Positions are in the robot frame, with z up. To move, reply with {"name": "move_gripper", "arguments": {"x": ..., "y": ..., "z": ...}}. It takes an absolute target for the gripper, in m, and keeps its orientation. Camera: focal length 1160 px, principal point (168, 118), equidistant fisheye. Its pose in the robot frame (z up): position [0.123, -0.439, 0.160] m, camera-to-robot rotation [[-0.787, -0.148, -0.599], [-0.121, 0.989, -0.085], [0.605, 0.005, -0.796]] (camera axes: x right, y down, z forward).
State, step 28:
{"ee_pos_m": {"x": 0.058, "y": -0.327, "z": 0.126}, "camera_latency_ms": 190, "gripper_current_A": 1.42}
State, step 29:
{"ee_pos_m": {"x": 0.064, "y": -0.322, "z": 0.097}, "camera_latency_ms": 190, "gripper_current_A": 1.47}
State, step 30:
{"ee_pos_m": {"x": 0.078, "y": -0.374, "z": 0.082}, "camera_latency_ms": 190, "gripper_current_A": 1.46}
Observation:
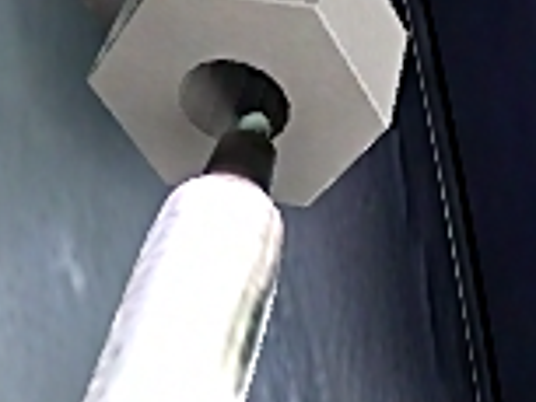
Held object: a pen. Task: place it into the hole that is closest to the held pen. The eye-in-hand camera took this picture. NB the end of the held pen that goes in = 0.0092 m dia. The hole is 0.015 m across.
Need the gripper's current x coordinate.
0.078

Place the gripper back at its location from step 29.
{"name": "move_gripper", "arguments": {"x": 0.064, "y": -0.322, "z": 0.097}}

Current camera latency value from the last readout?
190 ms

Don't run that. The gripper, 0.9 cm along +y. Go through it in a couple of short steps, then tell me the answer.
Now at {"x": 0.078, "y": -0.374, "z": 0.082}
Move by {"x": 0.000, "y": 0.009, "z": 0.000}
x: 0.078 + 0.000 = 0.078
y: -0.374 + 0.009 = -0.365
z: 0.082 + 0.000 = 0.082
Final answer: {"name": "move_gripper", "arguments": {"x": 0.078, "y": -0.365, "z": 0.082}}
